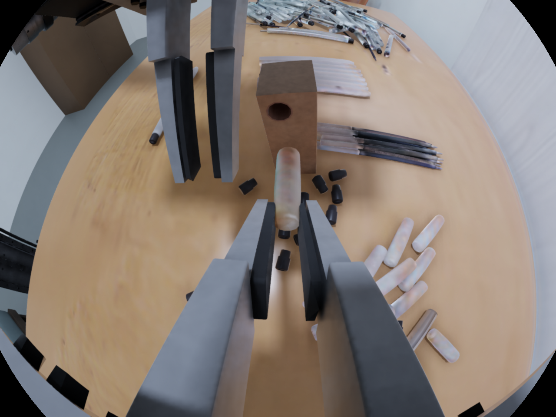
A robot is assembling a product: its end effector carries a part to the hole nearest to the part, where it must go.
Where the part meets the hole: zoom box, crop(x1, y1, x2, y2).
crop(210, 80, 390, 260)
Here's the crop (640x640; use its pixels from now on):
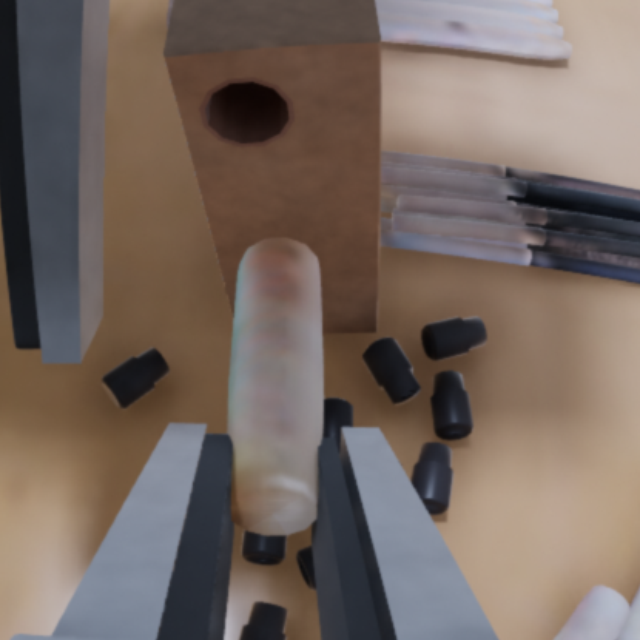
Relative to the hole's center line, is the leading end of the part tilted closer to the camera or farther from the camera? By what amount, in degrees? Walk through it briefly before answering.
Leading end at (279, 263)
30 mm back along its center line: (274, 448)
If it were straight, that would be at (275, 477)
The difference has a component of 22.7 px closer to the camera
At about 3.66 px/mm, that's 22.7 / 3.66 = 6.2 mm
Its back end leans asin(6.2 / 30) = 12° that way, so its leading end points farther from the camera
Answer: 12 degrees farther
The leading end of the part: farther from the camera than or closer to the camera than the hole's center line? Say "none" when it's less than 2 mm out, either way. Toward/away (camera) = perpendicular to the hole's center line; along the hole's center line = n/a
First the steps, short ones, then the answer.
Leading end at (279, 263), hole at (247, 113)
Gap along the axis ≈ 25.7 mm
Pushed straight in, it lands at (281, 132)
Its miss has a component of 17.6 px farther from the camera
Scale that way ≈ 4.91 px/mm
Offset = 17.6 / 4.91 = 3.6 mm
Answer: farther
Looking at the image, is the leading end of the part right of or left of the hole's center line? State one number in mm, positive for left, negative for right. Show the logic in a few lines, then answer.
Leading end at (279, 263), hole at (247, 113)
Gap along the axis ≈ 25.7 mm
Pushed straight in, it lands at (281, 132)
Its miss has a component of 34.7 px right
Scale that way ≈ 6.74 px/mm
Offset = 34.7 / 6.74 = 5.1 mm
Answer: -5.1
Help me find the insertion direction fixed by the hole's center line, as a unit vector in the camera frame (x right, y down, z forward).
[0.04, -0.92, 0.40]
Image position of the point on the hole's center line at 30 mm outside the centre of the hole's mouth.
(238, 271)
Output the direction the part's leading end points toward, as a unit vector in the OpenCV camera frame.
[0.05, -0.81, 0.58]
